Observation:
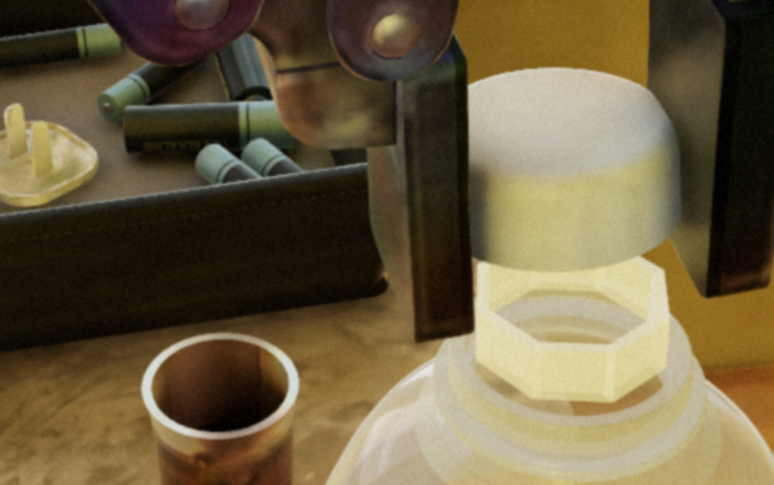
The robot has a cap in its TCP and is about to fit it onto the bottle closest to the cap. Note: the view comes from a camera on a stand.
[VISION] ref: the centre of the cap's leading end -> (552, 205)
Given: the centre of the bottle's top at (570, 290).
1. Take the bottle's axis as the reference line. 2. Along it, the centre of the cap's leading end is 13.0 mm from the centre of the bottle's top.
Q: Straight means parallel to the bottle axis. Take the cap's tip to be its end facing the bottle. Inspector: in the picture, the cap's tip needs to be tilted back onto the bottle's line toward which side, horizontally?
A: Left
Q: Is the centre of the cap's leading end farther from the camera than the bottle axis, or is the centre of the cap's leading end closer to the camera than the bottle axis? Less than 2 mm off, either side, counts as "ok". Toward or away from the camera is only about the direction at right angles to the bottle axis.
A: ok
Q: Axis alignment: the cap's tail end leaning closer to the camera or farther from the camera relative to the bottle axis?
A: farther
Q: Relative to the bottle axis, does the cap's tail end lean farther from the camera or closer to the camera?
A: farther
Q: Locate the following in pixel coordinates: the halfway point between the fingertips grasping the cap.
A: (563, 258)
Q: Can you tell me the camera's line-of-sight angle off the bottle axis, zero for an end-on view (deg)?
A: 52°
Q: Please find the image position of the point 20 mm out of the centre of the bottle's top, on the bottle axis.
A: (577, 147)
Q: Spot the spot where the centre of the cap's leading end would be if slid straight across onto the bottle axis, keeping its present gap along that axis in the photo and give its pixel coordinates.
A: (574, 198)
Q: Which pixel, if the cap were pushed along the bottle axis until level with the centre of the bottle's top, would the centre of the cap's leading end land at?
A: (549, 297)
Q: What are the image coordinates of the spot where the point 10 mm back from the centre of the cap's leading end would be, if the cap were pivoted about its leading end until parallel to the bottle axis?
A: (555, 130)
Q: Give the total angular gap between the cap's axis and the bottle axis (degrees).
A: 6°
